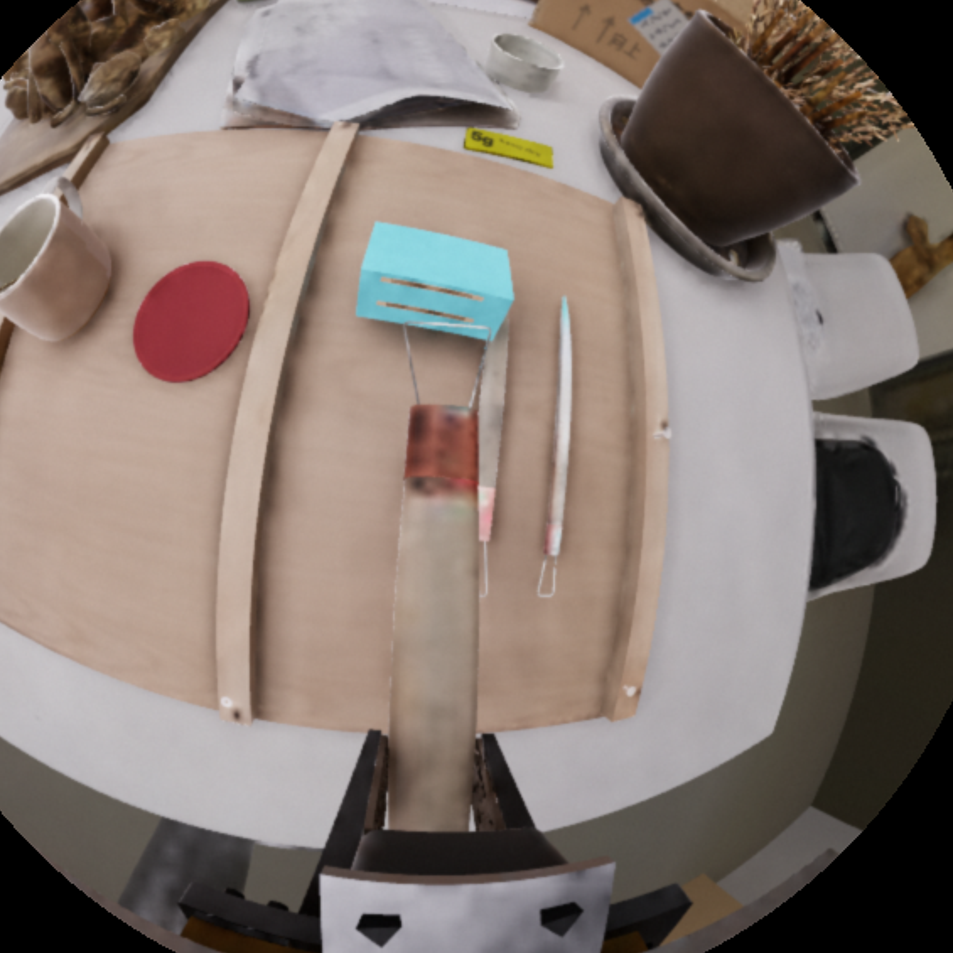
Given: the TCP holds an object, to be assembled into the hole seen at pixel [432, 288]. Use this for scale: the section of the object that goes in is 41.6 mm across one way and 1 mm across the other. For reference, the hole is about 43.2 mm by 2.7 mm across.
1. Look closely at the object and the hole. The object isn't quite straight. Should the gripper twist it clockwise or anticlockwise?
clockwise
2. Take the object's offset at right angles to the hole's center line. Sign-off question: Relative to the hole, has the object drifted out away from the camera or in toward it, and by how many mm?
Out away from the camera, 2 mm
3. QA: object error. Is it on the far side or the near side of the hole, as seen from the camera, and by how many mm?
Far side, 2 mm
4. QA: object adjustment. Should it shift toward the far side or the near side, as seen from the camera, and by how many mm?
Near side, 2 mm
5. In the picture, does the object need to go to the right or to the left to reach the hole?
It needs to go to the left.
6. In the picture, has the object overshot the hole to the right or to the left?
It has overshot to the right.
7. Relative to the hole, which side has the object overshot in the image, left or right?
Right
